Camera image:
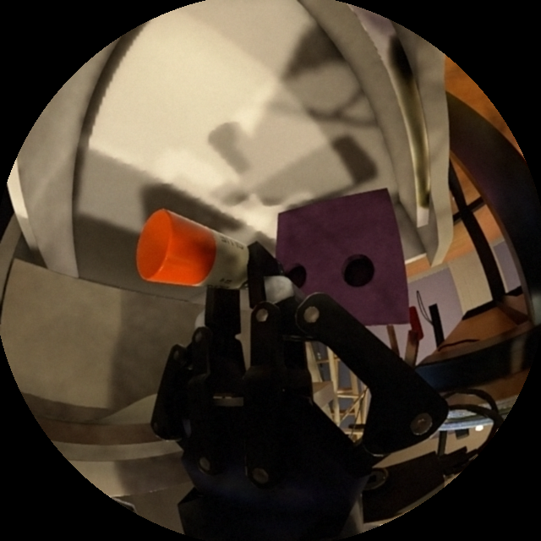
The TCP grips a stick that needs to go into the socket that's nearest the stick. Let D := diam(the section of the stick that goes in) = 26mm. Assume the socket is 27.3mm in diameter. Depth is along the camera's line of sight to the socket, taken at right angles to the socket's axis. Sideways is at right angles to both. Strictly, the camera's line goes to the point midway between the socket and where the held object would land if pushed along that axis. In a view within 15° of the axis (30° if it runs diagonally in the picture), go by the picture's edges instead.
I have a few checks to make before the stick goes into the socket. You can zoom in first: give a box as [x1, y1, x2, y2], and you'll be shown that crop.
[170, 140, 380, 350]
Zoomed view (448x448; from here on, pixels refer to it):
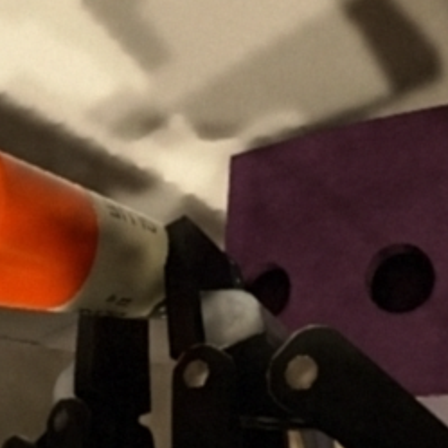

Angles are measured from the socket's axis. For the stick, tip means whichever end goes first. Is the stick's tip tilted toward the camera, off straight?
No.

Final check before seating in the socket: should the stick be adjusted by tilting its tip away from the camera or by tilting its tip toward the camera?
It should be adjusted by tilting its tip 11° toward the camera.
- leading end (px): (210, 286)
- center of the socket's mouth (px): (261, 291)
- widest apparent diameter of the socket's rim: 64 px
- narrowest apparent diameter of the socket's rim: 55 px
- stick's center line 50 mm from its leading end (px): (118, 263)
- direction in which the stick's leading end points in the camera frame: [0.44, 0.13, 0.89]
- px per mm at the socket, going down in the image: 2.4
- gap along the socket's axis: 36 mm
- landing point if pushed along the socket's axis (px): (258, 308)
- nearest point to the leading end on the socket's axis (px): (214, 266)
